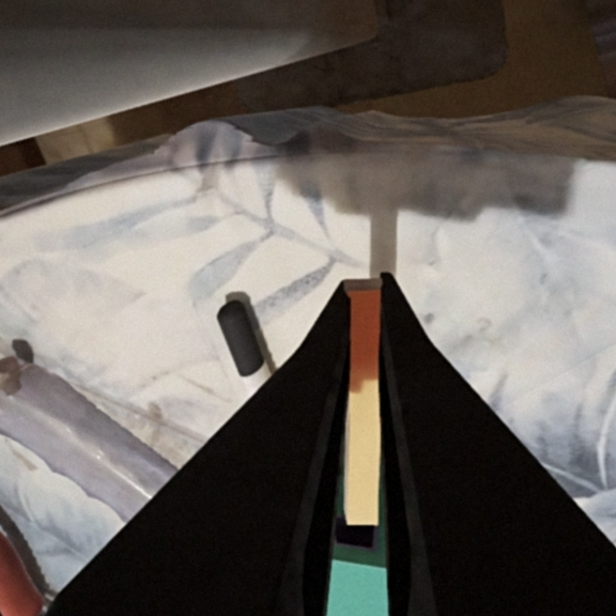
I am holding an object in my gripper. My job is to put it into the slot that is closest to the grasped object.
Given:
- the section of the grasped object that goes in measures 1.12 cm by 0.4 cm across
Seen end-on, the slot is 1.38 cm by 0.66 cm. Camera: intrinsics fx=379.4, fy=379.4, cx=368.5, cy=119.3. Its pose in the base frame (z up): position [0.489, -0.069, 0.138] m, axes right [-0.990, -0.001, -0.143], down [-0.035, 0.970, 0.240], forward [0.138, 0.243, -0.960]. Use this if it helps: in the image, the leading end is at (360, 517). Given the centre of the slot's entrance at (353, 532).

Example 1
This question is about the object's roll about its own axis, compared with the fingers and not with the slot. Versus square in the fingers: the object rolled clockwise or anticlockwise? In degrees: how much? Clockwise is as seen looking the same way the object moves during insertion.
Anticlockwise, 1°
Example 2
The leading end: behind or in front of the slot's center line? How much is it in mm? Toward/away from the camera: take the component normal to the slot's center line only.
In front, 2.7 mm
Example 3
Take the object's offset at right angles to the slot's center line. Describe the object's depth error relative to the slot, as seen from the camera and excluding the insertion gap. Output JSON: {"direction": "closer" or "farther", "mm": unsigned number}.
{"direction": "closer", "mm": 2.7}
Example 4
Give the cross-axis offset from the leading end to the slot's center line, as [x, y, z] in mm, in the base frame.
[2.9, 0.0, -2.2]
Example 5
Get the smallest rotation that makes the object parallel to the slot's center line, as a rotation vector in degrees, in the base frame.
[5, 0, 1]
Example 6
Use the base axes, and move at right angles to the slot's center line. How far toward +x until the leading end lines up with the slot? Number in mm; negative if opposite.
2.9
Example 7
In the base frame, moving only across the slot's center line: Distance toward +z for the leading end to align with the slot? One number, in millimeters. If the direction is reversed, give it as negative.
-2.2
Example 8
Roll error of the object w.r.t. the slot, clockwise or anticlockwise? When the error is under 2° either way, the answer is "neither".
Anticlockwise
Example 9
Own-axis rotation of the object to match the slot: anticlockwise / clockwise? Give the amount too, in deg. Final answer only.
Clockwise, 6°
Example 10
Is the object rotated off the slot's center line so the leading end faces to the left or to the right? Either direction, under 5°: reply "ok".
ok
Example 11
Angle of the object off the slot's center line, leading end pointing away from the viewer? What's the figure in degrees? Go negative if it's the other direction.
5
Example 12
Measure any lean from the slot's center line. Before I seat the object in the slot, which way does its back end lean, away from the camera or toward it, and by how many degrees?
Toward the camera, by 5 degrees.
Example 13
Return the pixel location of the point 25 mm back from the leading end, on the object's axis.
(360, 467)
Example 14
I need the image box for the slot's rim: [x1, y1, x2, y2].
[335, 517, 374, 547]
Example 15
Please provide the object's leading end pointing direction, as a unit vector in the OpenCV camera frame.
[-0.01, 0.94, 0.33]
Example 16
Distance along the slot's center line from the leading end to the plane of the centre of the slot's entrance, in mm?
11.5 mm
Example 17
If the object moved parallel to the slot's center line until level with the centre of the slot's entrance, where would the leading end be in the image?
(360, 542)
